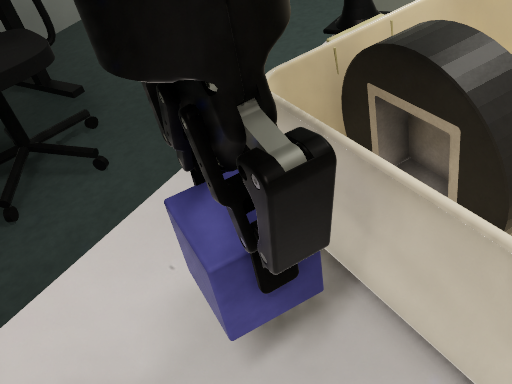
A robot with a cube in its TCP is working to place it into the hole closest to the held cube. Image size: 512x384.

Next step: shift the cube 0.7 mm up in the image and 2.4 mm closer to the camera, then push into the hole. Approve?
No. Turn the cube 4° counterclockwise, as seen from its back end. Then make that move, and guide it straight in.

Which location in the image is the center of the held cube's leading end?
[292, 222]

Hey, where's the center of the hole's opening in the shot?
[410, 156]

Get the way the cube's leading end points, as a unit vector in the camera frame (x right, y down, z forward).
[0.87, -0.41, 0.27]

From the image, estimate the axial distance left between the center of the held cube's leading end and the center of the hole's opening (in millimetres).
83.9

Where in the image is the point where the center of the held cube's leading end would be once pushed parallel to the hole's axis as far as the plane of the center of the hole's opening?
[409, 158]
